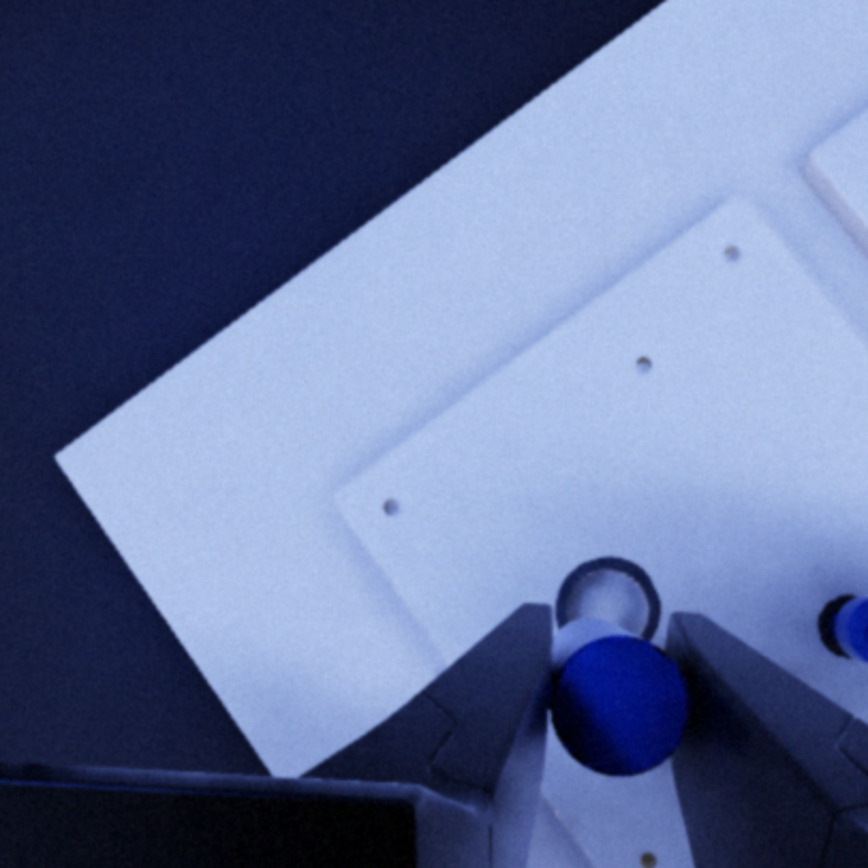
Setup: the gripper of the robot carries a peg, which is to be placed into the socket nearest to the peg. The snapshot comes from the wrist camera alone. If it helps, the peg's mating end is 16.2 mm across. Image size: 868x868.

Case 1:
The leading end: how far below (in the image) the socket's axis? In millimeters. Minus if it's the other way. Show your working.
Leading end at [590, 663], socket at [607, 610]
Gap along the axis ≈ 25.3 mm
Pushed straight in, it lands at [588, 653]
Its miss has a component of 43.1 px down in the image
Scale that way ≈ 4.85 px/mm
Offset = 43.1 / 4.85 = 8.9 mm
So: 8.9
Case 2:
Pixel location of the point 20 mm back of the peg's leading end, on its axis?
[599, 676]
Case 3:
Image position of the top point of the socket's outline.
[607, 568]
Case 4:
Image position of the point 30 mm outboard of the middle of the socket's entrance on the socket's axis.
[614, 613]
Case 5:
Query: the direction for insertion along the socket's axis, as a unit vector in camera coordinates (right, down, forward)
[0.05, 0.07, 1.00]
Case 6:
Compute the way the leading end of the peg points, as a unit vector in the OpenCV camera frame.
[0.00, 0.05, 1.00]
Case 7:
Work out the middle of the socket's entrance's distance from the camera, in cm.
16.9 cm
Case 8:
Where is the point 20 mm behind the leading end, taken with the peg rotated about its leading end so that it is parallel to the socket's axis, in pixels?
[592, 674]
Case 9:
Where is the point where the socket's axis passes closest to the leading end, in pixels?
[612, 612]
